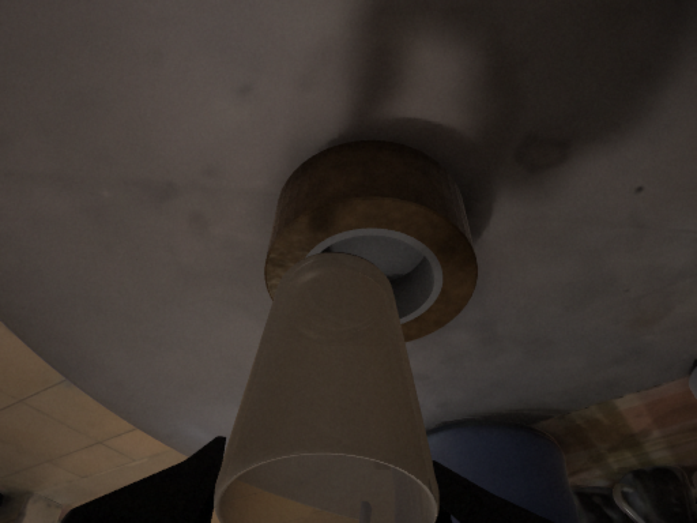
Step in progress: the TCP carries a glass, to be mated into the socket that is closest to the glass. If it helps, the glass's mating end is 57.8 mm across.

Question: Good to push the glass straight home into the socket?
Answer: No. Tilt the glass's tail end 7 degrees farther from the camera, pivoting on its leading end. Move the glass 16.2 mm right and 4.1 mm closer to the camera. Then slide it straight in.
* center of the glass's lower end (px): (335, 296)
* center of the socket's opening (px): (370, 283)
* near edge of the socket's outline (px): (373, 235)
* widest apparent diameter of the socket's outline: 127 px
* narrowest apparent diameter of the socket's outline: 88 px
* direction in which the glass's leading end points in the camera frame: [0.00, -0.60, 0.80]
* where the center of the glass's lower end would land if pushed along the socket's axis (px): (335, 288)
